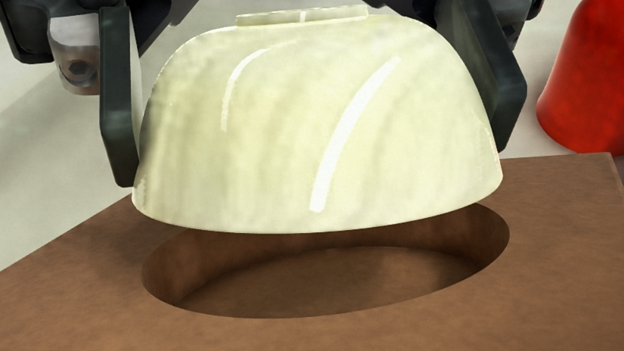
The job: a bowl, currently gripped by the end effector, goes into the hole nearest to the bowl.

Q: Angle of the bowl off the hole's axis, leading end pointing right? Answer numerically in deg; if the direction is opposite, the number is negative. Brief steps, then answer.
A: Leading end at (313, 181)
30 mm back along its center line: (303, 47)
If it were straight, that would be at (295, 49)
The difference has a component of 8.4 px right
At about 4.6 px/mm, that's 8.4 / 4.6 = 1.8 mm
Its rear end leans asin(1.8 / 30) = 3° that way, so its leading end points left
Answer: -3
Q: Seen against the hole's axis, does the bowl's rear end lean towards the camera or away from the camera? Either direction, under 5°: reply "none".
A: none
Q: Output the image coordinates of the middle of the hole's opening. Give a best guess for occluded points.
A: (319, 241)
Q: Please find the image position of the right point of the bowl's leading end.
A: (495, 167)
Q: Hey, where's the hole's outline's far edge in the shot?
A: (313, 194)
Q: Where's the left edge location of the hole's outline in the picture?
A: (142, 264)
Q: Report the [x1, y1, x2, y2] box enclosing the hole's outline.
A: [140, 190, 509, 318]
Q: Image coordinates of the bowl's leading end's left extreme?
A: (135, 195)
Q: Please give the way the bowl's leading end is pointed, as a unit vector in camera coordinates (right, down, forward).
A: [0.09, 0.97, 0.25]
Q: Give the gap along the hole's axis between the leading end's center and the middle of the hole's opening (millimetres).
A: 14.7
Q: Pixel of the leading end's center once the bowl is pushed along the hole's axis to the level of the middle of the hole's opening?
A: (321, 241)
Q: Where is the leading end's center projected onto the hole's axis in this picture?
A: (311, 181)
